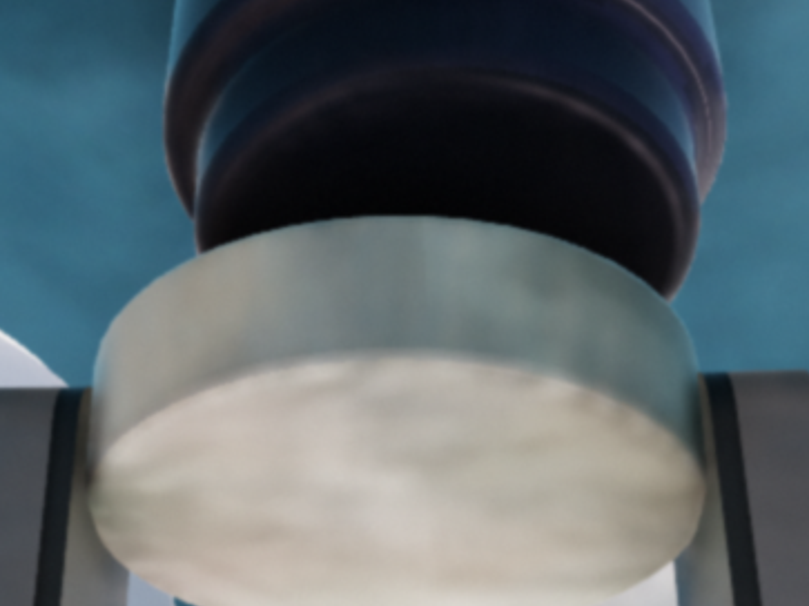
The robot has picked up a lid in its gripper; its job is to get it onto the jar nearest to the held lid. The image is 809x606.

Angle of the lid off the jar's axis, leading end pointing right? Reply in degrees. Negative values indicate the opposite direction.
0
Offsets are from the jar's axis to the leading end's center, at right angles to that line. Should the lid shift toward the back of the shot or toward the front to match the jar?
Toward the front
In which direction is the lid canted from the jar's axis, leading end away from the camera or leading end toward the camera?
Toward
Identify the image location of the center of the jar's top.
x=446, y=258
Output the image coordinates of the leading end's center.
x=394, y=384
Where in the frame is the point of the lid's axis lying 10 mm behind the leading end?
x=396, y=518
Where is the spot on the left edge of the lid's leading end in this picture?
x=98, y=389
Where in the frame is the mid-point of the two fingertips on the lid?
x=396, y=515
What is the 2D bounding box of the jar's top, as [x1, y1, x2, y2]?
[196, 70, 698, 410]
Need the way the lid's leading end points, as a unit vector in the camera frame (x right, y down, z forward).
[0.00, -0.87, 0.50]
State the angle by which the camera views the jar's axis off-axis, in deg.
48
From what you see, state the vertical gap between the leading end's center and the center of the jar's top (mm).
8
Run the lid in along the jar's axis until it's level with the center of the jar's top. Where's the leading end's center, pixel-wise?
x=394, y=291
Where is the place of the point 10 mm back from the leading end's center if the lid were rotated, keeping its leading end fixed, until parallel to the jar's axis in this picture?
x=395, y=506
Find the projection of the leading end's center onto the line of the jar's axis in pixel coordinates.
x=448, y=352
